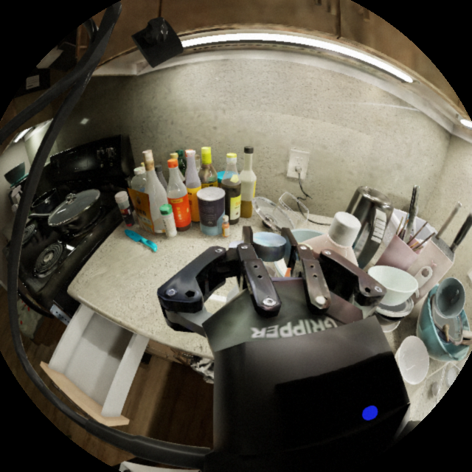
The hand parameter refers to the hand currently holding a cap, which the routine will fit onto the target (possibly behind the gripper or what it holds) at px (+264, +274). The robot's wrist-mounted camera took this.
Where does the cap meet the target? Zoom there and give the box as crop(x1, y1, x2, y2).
crop(210, 200, 310, 300)
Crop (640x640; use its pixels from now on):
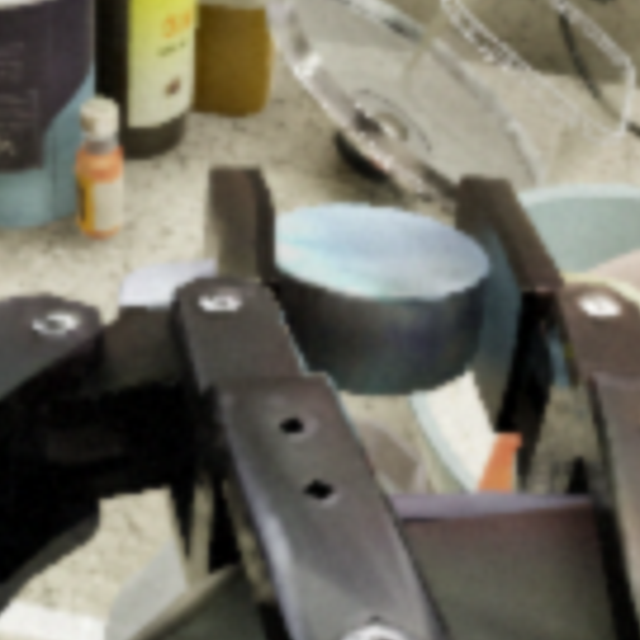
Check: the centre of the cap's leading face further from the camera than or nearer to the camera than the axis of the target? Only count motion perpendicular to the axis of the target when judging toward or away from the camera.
further
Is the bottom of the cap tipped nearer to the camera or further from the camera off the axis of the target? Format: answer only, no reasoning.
nearer
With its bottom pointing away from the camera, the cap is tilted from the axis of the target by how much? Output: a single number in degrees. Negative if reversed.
-18
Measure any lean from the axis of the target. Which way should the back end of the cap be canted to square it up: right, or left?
It should be canted right.
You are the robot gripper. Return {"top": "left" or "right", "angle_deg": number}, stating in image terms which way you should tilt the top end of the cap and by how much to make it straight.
{"top": "right", "angle_deg": 4}
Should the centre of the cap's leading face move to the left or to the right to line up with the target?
right
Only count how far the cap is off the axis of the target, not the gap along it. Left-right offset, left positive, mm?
2 mm
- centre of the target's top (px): (347, 476)
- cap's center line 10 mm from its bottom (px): (369, 274)
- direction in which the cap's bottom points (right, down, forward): [-0.05, 0.92, 0.38]
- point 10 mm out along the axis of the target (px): (356, 436)
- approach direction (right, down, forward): [-0.03, 0.76, 0.65]
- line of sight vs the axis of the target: 39°
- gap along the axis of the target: 28 mm
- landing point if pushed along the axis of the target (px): (333, 464)
